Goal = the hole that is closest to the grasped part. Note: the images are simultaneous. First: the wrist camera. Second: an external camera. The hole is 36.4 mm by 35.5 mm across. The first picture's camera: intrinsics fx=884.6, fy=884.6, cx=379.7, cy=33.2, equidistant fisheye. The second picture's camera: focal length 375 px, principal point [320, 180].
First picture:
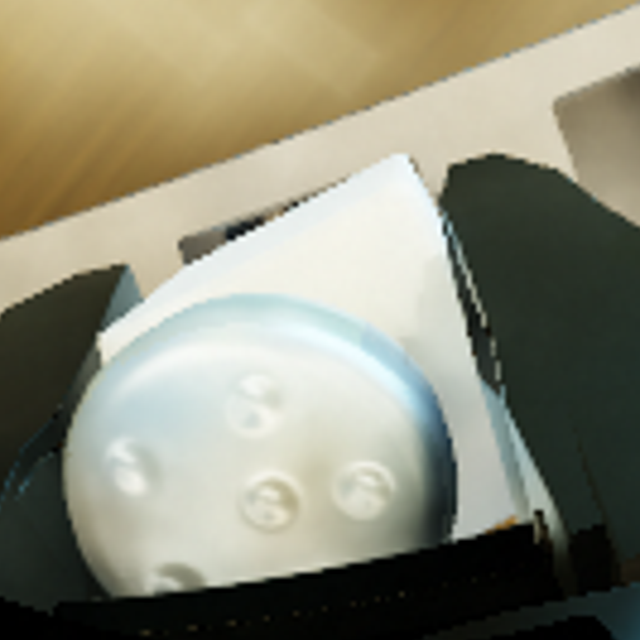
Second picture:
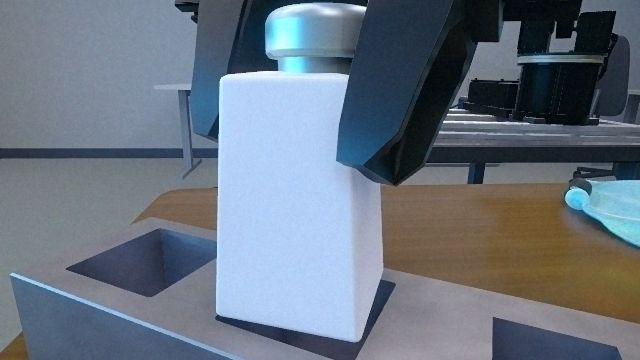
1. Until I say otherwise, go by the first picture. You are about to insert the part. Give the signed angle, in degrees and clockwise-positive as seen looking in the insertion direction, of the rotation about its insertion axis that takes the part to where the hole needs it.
+8°
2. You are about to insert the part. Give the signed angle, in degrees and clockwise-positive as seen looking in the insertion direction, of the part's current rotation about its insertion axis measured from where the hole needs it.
-8°
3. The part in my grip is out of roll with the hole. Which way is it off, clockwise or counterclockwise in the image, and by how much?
Counterclockwise, by 8°.
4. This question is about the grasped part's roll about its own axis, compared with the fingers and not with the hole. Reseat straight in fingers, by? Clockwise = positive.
+14°
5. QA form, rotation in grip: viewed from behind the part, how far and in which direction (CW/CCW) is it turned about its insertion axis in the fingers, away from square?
14° CCW
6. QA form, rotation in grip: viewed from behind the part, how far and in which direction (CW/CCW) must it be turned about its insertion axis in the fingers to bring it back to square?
14° CW
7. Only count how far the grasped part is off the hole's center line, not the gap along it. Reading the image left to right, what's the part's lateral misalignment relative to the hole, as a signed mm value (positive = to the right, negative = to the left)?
+2.1 mm
